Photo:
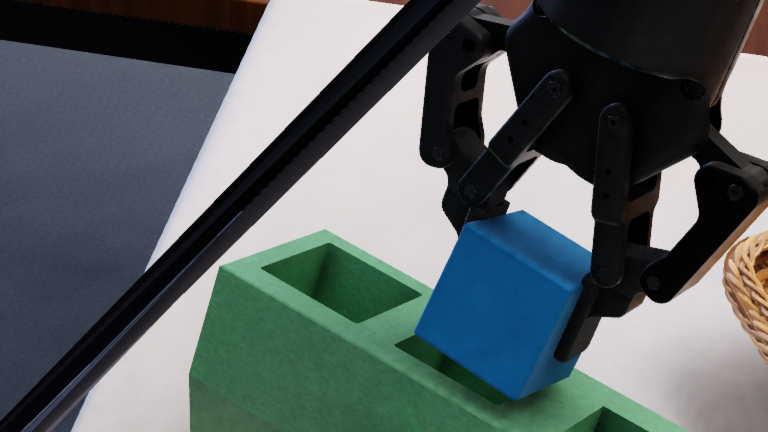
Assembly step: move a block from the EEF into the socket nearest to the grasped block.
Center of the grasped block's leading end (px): (491,356)
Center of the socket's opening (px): (477,358)
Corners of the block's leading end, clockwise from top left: (411,333), (470,313), (569,378), (514,403)
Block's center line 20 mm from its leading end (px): (513,312)
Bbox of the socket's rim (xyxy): [392, 314, 559, 406]
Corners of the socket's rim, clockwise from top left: (392,345), (458,314), (559,370), (498,406)
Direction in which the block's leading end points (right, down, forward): [-0.39, 0.86, 0.33]
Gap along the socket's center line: 9.2 mm
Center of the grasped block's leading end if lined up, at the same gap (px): (484,338)
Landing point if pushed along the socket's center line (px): (484,376)

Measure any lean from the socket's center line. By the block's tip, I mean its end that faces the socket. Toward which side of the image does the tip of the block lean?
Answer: Left

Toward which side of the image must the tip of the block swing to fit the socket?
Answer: Right

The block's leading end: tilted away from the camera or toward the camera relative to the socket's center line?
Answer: Toward

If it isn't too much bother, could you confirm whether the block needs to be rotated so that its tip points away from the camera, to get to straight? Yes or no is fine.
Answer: Yes

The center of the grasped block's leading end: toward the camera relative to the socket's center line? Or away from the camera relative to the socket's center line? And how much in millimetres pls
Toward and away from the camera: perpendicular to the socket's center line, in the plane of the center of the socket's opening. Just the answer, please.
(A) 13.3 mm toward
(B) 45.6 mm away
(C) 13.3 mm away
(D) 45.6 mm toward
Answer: A

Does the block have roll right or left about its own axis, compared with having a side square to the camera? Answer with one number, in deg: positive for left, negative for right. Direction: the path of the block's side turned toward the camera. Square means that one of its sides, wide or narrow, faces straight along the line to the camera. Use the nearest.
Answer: +18
